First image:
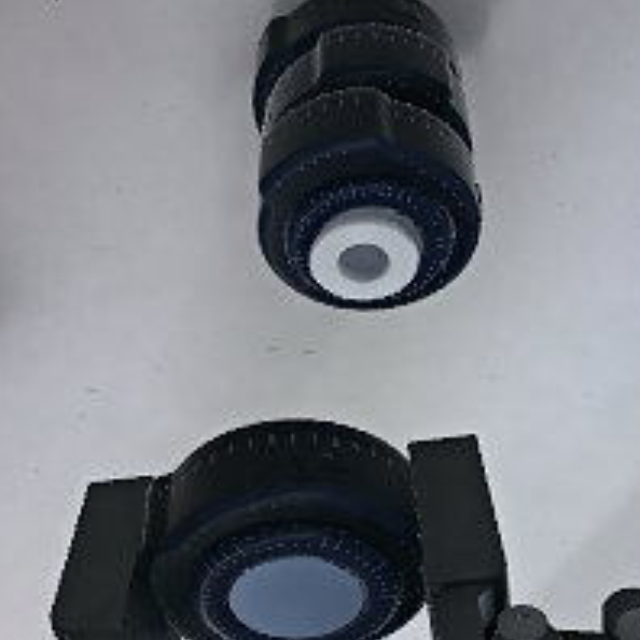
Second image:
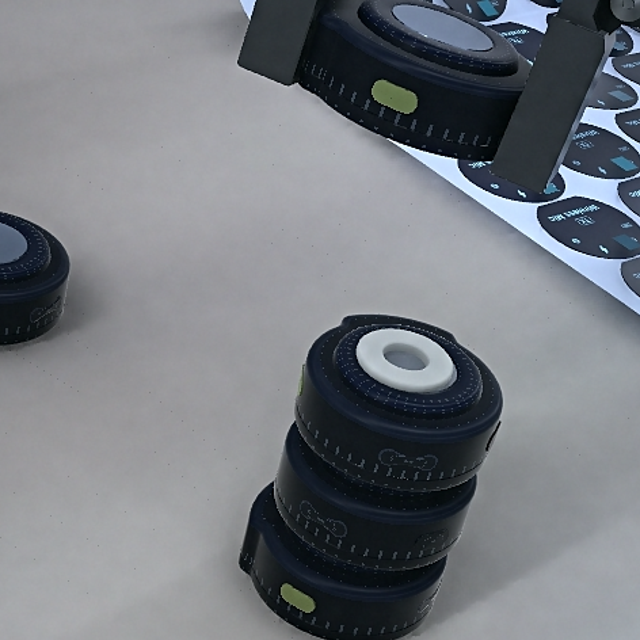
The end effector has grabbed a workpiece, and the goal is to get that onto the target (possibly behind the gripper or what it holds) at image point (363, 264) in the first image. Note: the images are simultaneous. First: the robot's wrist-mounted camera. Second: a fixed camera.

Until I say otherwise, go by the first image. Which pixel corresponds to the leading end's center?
[287, 511]
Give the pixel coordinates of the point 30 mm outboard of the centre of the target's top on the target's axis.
[367, 451]
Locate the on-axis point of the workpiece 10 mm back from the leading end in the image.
[287, 584]
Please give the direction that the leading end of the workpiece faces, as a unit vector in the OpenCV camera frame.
[-0.02, -0.69, 0.72]
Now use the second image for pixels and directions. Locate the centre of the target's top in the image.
[406, 355]
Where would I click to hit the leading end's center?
[406, 109]
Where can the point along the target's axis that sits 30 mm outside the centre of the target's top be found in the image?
[459, 173]
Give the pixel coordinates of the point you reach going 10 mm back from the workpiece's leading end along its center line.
[430, 39]
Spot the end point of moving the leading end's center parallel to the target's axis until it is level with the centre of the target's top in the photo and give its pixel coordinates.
[345, 336]
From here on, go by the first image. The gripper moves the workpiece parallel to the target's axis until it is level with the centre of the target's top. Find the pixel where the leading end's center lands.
[295, 276]
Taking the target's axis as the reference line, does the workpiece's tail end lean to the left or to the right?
Right
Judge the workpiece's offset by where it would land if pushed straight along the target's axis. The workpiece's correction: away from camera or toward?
Toward the camera.
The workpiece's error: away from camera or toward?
Away from the camera.
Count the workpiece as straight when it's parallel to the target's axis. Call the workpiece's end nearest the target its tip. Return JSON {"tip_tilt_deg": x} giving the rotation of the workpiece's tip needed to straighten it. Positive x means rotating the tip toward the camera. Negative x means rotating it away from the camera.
{"tip_tilt_deg": 8}
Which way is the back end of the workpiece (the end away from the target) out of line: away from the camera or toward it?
Toward it
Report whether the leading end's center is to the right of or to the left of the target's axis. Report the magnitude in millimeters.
Left, 8.9 mm
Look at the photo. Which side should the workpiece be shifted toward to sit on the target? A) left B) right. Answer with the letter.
B
